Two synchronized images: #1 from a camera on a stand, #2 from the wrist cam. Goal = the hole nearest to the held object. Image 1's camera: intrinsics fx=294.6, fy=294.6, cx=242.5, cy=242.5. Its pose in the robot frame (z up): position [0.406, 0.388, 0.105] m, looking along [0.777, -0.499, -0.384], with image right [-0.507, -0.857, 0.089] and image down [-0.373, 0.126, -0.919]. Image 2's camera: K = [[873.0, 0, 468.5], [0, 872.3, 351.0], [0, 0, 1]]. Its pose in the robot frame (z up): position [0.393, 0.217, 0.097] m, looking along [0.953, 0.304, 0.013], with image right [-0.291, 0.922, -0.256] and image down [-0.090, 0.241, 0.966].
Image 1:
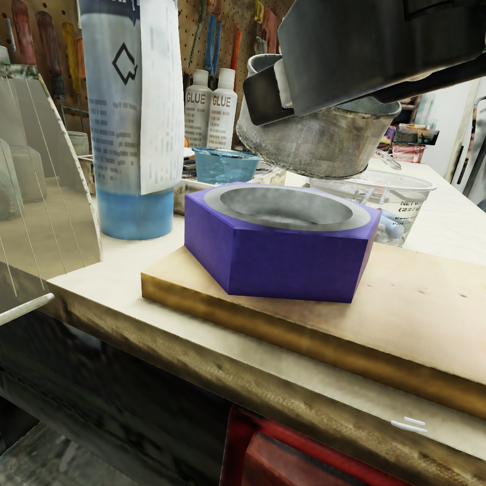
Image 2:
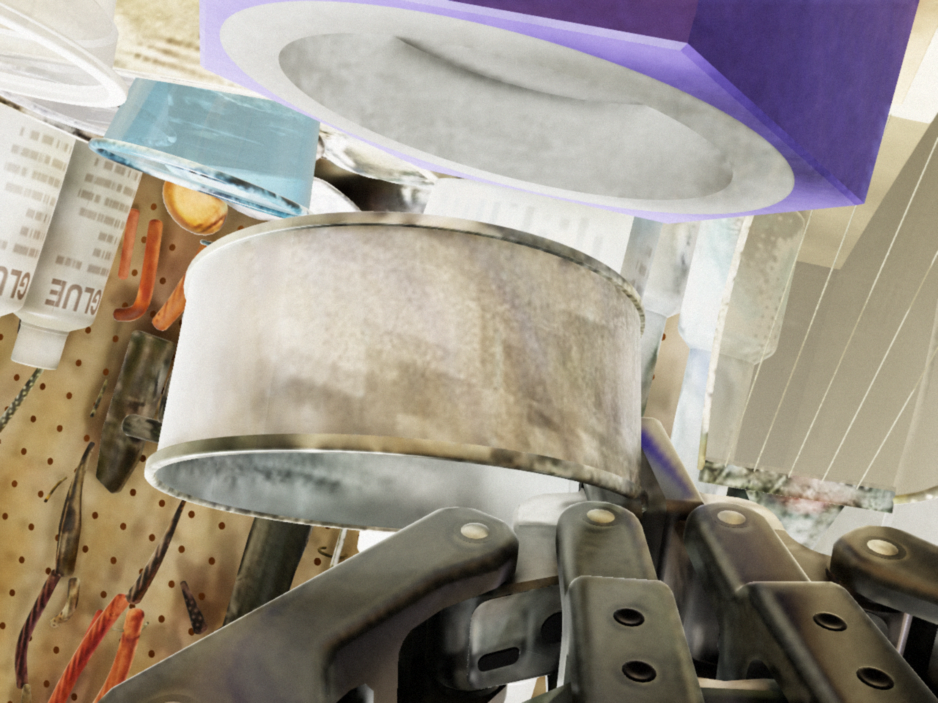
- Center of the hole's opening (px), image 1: (285, 202)
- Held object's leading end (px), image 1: (301, 142)
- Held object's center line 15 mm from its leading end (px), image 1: (310, 118)
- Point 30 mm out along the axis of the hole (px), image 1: (292, 155)
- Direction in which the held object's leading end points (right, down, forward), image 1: [-0.21, 0.70, 0.68]
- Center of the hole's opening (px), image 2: (503, 131)
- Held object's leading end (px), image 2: (417, 315)
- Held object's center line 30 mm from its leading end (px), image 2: (403, 472)
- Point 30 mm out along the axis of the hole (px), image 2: (462, 284)
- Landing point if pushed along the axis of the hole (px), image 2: (469, 120)
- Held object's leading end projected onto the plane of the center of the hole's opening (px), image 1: (292, 201)

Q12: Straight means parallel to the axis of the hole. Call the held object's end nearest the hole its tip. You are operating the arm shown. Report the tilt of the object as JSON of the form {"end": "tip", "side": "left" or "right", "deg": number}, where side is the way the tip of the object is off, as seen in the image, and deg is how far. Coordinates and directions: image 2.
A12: {"end": "tip", "side": "left", "deg": 10}

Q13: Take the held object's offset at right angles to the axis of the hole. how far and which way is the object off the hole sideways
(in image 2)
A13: 6.8 mm left

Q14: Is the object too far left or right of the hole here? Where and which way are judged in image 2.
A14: left

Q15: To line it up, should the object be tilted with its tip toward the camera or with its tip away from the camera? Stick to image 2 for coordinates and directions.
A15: Tilt it 20° with its tip toward the camera.

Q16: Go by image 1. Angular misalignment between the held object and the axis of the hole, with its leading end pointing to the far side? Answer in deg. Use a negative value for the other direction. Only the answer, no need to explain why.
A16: 20

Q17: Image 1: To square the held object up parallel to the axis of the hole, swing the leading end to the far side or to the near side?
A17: Near side

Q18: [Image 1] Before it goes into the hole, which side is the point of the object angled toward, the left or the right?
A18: It's angled toward the left.
